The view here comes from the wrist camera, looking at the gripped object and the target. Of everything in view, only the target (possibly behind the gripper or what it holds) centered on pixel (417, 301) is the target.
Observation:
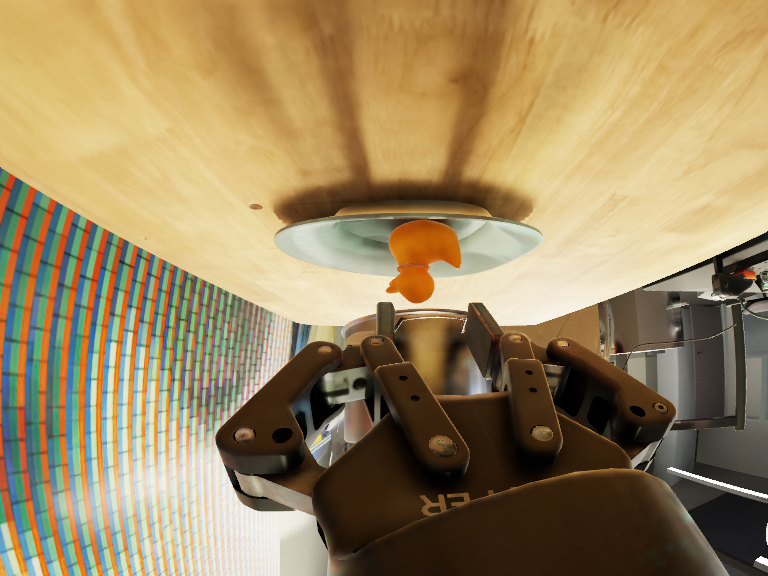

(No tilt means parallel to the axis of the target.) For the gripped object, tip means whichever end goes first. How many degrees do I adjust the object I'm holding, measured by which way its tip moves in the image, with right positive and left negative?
2°
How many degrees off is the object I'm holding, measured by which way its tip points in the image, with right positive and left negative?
-2°
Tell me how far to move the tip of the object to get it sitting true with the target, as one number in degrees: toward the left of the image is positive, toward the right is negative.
-2°
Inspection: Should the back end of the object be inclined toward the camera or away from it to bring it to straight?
The back end should be inclined 10° away from the camera.
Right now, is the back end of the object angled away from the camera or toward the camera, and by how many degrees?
Toward the camera, 10 degrees
